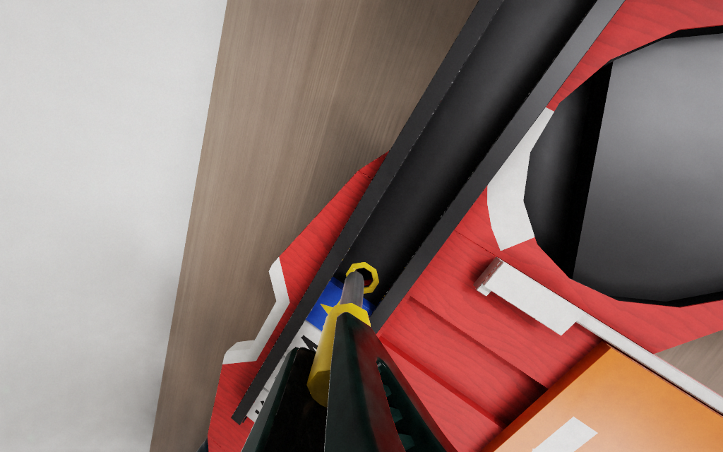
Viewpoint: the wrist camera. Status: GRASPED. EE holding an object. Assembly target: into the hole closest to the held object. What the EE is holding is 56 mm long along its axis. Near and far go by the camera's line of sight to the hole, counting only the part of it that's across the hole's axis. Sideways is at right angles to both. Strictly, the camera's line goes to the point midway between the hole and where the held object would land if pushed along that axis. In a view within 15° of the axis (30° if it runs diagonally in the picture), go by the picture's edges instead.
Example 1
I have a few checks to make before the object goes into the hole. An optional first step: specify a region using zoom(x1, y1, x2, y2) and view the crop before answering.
zoom(310, 210, 410, 310)
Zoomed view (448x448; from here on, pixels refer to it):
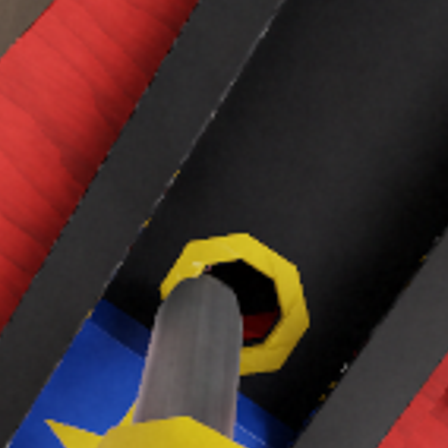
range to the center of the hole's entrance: 12.5 cm
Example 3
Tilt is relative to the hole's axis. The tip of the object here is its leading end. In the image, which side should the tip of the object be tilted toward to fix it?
Right
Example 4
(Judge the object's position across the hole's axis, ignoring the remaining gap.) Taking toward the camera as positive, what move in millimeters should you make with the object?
-3 mm
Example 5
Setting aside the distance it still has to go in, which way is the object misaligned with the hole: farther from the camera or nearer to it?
Nearer
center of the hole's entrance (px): (233, 305)
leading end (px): (202, 301)
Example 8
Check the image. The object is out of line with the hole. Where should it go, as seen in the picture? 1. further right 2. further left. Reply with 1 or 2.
1
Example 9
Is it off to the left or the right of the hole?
left
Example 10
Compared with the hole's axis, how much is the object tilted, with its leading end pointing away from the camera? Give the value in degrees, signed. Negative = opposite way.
-5
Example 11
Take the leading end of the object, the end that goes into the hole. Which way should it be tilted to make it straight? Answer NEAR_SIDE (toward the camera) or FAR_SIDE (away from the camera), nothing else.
FAR_SIDE
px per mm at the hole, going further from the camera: 7.3
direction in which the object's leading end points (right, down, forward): [0.06, -0.33, 0.94]
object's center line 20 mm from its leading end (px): (184, 417)
